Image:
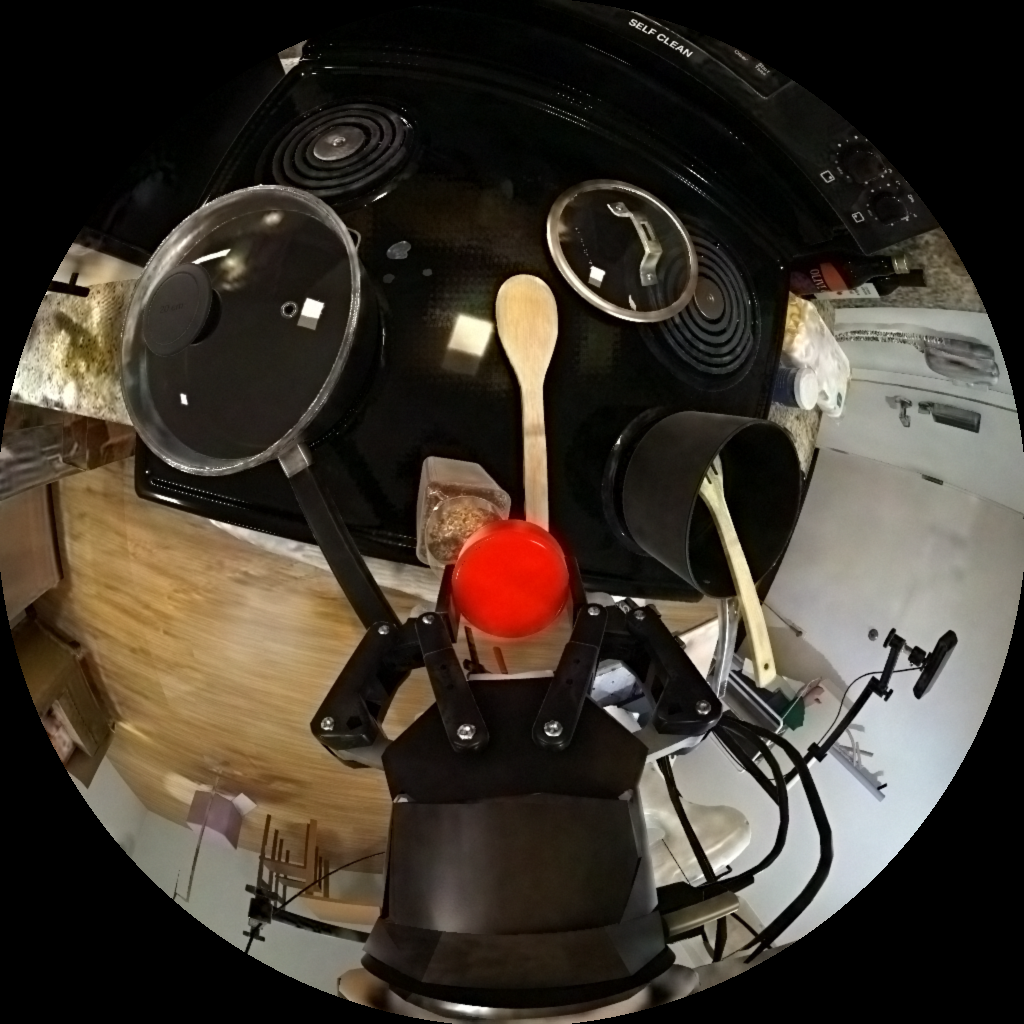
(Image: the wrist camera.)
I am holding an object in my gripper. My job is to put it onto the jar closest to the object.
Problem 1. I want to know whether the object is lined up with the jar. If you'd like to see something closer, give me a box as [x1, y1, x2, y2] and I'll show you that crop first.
[420, 430, 690, 700]
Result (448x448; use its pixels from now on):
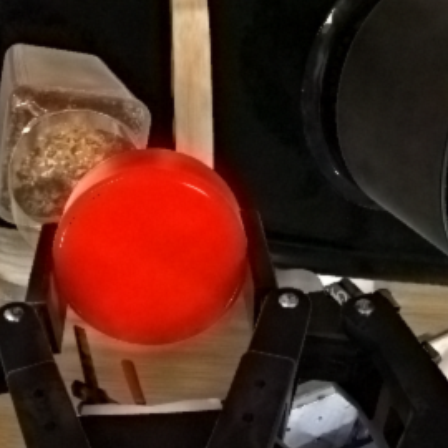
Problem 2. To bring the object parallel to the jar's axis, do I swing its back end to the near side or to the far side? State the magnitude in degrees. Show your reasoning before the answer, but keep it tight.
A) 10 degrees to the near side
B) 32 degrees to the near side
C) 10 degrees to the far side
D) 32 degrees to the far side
Leading end at [152, 235]
20 mm back along its center line: [150, 262]
If it were straight, that would be at [168, 267]
The difference has a component of 10.1 px to the near side
At about 2.93 px/mm, that's 10.1 / 2.93 = 3.4 mm
Its back end leans asin(3.4 / 20) = 10° that way, so its leading end points to the far side
Final answer: C
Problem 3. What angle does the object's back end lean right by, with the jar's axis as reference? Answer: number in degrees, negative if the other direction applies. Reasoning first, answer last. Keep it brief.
Leading end at [152, 235]
20 mm back along its center line: [150, 262]
If it were straight, that would be at [168, 267]
The difference has a component of 15.4 px left
At about 3.53 px/mm, that's 15.4 / 3.53 = 4.4 mm
Its back end leans asin(4.4 / 20) = 13° that way, so its leading end points right
Final answer: -13
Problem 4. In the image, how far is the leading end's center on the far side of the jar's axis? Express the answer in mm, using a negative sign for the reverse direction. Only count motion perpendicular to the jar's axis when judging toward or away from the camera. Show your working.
Leading end at [152, 235], jar at [83, 198]
Gap along the axis ≈ 25.2 mm
Pushed straight on, it lands at [134, 203]
Its miss has a component of 24.2 px to the far side
Scale that way ≈ 2.59 px/mm
Offset = 24.2 / 2.59 = 9.3 mm
Final answer: 9.3
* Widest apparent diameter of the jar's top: 146 px
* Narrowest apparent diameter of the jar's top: 132 px
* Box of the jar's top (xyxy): [10, 128, 155, 262]
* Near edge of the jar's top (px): [55, 134]
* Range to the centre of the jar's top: 20.3 cm
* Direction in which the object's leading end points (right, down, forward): [0.03, -0.22, 0.97]
